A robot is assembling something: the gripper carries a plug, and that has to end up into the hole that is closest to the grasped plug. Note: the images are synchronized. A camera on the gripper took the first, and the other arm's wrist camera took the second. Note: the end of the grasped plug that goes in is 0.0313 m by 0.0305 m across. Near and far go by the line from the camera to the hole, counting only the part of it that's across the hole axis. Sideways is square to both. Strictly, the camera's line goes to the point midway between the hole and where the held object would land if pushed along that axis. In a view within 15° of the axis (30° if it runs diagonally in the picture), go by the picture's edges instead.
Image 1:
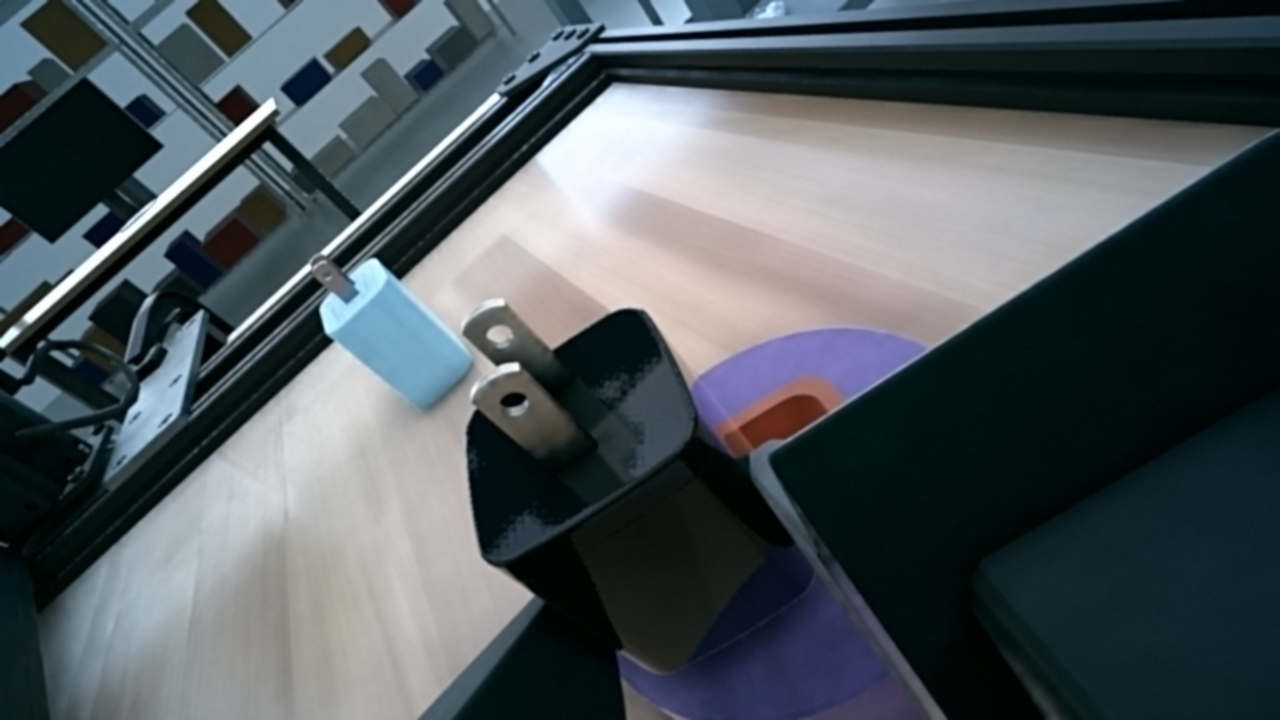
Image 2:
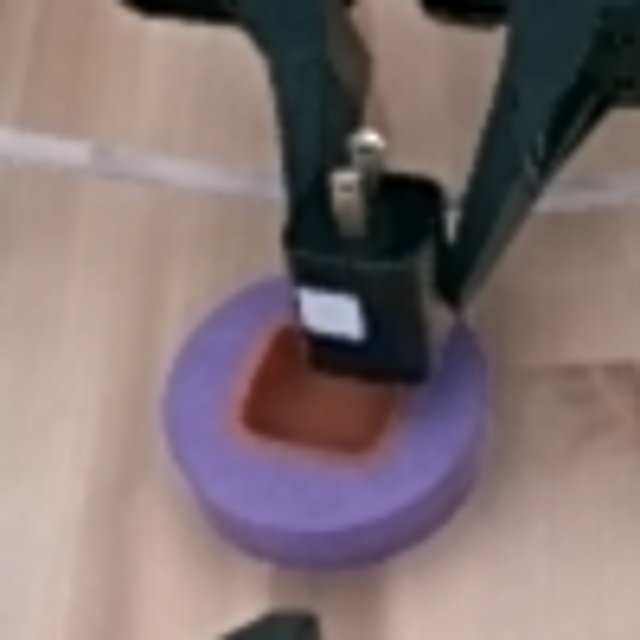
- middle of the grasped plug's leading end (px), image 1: x=703, y=554
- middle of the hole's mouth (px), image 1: x=761, y=491
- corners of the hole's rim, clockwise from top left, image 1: x=658, y=478, x=810, y=380, x=897, y=508, x=704, y=623
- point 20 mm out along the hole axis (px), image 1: x=703, y=423
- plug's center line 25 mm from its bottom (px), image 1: x=620, y=474
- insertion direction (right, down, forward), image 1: [0.55, 0.63, 0.54]
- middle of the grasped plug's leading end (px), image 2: x=381, y=335
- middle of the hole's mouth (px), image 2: x=324, y=387
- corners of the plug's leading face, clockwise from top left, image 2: x=337, y=281, x=462, y=299, x=428, y=394, x=296, y=373
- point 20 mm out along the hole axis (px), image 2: x=312, y=335
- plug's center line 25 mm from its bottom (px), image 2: x=369, y=258
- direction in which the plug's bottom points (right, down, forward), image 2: [0.03, 0.66, 0.75]
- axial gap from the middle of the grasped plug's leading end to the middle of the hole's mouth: 7.9 mm
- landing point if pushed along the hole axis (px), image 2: x=384, y=355
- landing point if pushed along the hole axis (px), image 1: x=728, y=578
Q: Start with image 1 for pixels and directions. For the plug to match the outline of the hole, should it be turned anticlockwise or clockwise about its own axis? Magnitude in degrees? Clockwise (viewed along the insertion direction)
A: 1.0° clockwise
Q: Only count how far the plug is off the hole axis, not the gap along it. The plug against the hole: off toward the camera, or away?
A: toward the camera
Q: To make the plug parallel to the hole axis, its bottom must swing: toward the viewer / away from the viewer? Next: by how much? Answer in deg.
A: 6.0° toward
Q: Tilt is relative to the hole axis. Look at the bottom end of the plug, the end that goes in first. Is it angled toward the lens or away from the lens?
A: away
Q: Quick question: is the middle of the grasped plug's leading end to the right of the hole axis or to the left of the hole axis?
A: left
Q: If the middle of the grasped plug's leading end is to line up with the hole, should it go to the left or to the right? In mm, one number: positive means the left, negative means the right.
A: -13.9
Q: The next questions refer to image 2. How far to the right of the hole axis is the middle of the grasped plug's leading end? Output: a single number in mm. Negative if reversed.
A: +15.3
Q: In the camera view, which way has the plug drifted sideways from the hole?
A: To the right
